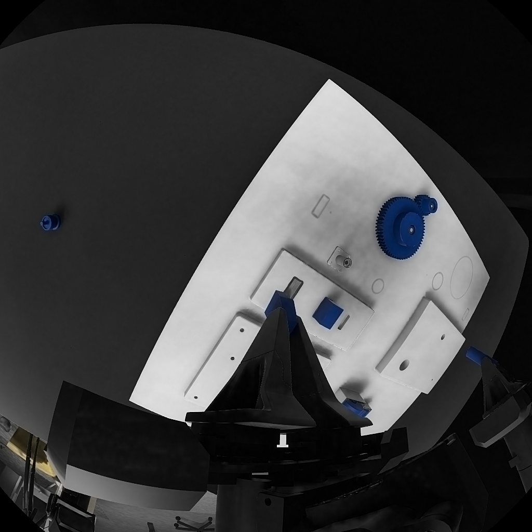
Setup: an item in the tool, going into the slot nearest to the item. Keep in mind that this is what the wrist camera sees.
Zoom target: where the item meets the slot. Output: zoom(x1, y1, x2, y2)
zoom(210, 230, 340, 360)
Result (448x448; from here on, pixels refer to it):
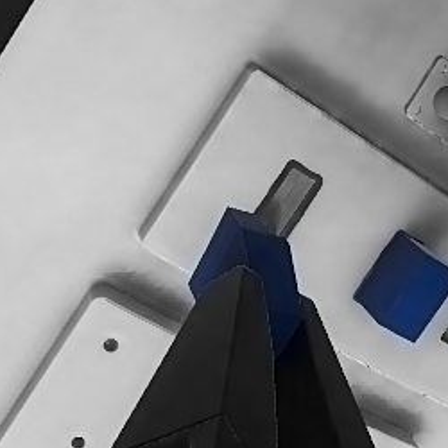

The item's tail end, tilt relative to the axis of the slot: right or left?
Right

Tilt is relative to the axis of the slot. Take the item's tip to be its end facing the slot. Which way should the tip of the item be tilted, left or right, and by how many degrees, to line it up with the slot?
Right, 5 degrees

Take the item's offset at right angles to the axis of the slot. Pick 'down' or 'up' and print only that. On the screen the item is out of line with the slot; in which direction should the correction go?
down

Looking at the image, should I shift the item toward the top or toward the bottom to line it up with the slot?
Shift it toward the bottom of the image.

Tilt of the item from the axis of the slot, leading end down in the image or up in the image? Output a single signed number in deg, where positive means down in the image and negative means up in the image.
-12

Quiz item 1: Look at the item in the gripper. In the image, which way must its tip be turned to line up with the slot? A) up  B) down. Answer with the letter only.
B

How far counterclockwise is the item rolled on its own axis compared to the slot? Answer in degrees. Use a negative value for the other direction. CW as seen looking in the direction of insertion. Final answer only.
11

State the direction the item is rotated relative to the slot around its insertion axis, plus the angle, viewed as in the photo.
counterclockwise, 11°

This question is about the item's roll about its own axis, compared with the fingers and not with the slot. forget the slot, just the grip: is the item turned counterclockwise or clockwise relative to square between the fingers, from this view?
counterclockwise

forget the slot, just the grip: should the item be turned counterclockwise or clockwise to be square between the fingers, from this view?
clockwise
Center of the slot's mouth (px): [282, 207]
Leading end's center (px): [222, 250]
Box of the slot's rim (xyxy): [247, 166, 316, 248]
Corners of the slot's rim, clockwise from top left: [292, 166], [316, 181], [272, 248], [247, 233]
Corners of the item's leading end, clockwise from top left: [227, 206], [257, 214], [217, 291], [187, 284]
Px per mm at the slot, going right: 4.0
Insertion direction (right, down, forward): [-0.18, -0.22, 0.96]
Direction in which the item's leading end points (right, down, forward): [-0.26, -0.41, 0.87]
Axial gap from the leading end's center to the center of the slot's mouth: 35 mm
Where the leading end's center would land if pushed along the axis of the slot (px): [189, 195]
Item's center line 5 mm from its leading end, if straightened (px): [228, 259]
